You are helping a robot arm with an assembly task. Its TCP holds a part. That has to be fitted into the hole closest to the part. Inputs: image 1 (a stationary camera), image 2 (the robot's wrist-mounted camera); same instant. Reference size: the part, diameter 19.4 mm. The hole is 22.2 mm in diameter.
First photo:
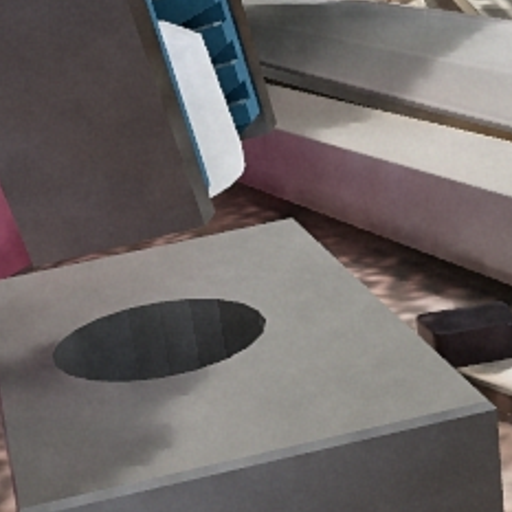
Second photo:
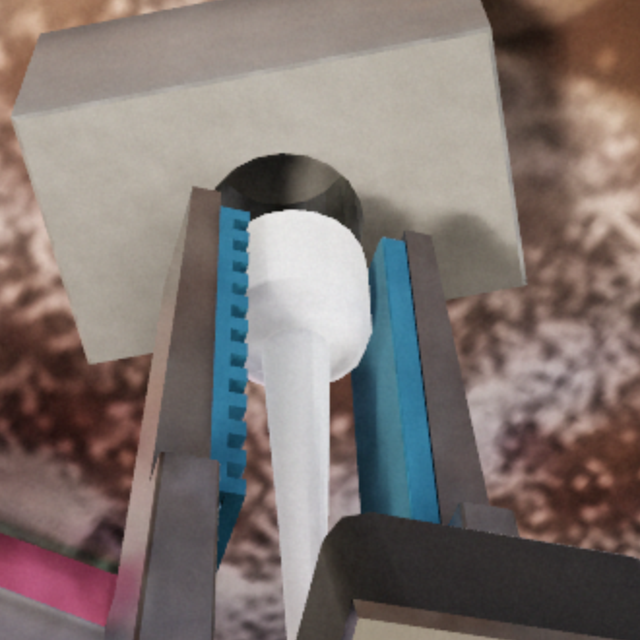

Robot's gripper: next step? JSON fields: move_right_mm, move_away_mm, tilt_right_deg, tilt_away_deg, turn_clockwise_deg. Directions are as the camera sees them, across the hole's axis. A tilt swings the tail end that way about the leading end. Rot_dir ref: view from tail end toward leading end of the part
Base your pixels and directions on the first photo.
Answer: {"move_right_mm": -1.9, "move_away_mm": 0.9, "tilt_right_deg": 10, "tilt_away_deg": -1, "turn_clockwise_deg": 0}
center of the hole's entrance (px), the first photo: (158, 337)
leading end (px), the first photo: (153, 197)
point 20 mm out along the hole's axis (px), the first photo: (124, 147)
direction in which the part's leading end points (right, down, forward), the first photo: [0.33, 0.86, 0.40]
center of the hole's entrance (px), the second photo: (284, 224)
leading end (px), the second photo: (292, 266)
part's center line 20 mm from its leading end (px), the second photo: (296, 375)
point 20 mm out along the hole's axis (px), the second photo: (287, 300)
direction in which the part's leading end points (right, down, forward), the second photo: [-0.05, -0.61, 0.79]
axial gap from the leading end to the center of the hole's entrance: 14.9 mm
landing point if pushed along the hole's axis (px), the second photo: (289, 212)
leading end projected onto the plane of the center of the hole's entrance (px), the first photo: (177, 337)
